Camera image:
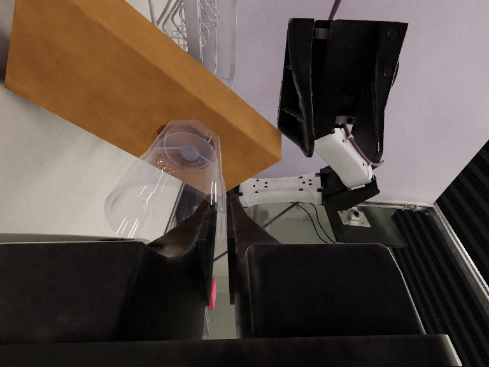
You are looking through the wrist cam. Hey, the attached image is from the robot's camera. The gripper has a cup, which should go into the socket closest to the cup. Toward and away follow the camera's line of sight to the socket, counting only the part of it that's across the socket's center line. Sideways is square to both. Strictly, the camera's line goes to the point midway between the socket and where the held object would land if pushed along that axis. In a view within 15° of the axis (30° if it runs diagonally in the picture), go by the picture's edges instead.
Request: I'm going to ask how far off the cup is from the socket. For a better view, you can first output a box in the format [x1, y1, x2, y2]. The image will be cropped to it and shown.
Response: [100, 70, 310, 280]
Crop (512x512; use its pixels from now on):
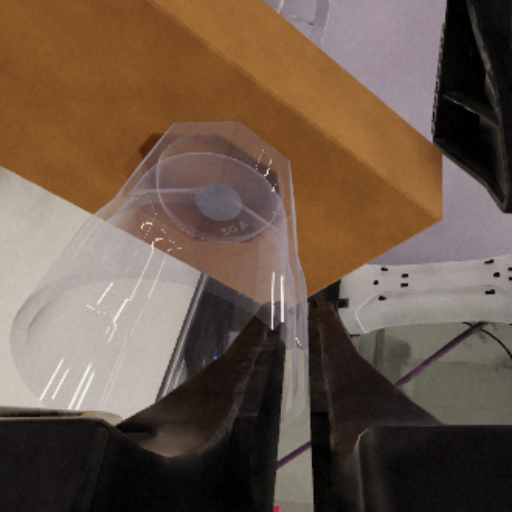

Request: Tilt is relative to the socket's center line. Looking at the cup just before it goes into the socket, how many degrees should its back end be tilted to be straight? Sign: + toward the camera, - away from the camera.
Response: -12°

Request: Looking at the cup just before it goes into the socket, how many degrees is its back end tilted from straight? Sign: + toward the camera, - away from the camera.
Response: +12°

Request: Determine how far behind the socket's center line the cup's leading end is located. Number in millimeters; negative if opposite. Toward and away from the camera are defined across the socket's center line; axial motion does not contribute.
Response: -13.6

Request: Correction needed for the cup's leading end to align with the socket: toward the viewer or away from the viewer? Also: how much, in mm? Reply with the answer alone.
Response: 13.6 mm away

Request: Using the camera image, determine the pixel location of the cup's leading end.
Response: (220, 186)

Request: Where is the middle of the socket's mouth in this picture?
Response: (205, 193)

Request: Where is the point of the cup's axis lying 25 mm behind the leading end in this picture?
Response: (205, 239)

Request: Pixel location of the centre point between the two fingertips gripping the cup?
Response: (296, 297)

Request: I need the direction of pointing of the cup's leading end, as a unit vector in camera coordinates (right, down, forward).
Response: [0.01, -0.68, 0.73]

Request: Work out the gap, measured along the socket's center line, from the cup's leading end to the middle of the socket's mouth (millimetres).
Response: 7.3

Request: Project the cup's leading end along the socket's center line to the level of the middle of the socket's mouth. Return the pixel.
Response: (225, 169)

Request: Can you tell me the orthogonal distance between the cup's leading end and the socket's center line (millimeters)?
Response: 14.1

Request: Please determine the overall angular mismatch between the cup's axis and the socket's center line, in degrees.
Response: 12
